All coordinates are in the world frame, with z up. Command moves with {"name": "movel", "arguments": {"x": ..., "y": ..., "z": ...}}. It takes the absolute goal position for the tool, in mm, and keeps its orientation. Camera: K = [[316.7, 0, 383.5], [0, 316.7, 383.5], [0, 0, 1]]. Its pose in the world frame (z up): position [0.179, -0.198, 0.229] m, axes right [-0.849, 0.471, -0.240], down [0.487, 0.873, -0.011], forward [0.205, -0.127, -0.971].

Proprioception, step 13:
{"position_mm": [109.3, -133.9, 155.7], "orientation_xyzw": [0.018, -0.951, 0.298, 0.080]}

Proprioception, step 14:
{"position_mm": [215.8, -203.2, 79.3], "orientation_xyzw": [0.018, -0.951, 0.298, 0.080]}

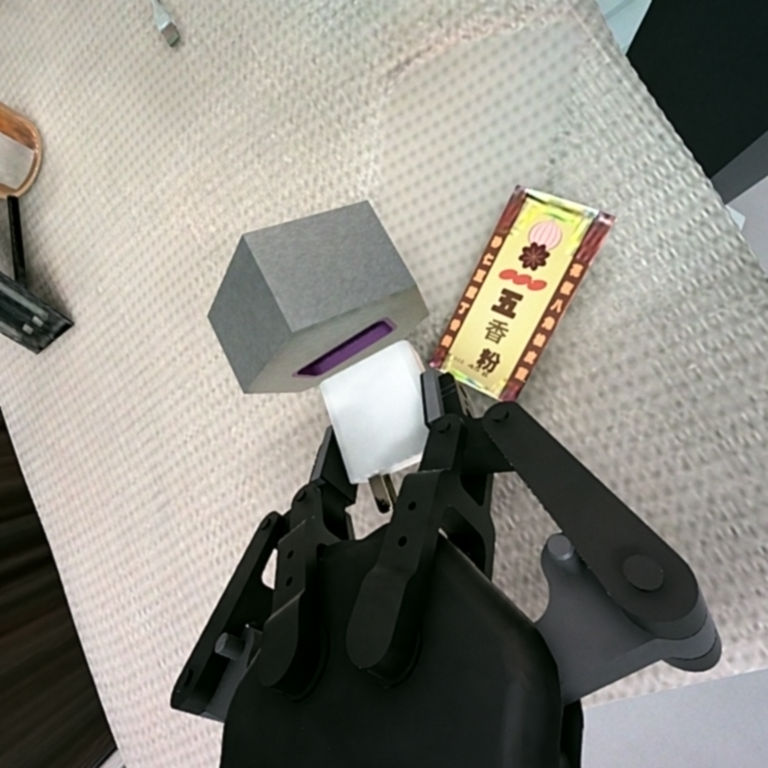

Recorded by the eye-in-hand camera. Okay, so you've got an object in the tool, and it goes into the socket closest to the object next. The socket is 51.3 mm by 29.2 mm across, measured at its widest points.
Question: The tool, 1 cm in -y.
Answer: {"name": "movel", "arguments": {"x": 215.8, "y": -213.2, "z": 79.3}}

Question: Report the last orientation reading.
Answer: [0.018, -0.951, 0.298, 0.080]

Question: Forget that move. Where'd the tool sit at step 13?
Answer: [109.3, -133.9, 155.7]
